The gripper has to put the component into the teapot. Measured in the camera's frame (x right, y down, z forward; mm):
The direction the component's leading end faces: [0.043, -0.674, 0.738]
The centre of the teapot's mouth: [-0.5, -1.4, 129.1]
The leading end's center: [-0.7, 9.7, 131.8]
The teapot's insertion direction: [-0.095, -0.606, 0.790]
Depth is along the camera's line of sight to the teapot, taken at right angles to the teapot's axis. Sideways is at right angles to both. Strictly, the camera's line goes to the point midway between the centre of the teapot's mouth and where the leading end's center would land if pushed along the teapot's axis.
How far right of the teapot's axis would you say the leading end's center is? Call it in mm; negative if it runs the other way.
-1.8
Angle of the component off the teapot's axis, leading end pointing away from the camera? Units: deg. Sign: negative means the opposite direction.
-4
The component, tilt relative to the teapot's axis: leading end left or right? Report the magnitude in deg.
Right, 8°
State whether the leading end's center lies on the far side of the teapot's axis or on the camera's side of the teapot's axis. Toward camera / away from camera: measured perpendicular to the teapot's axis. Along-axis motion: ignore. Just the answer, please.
Far side
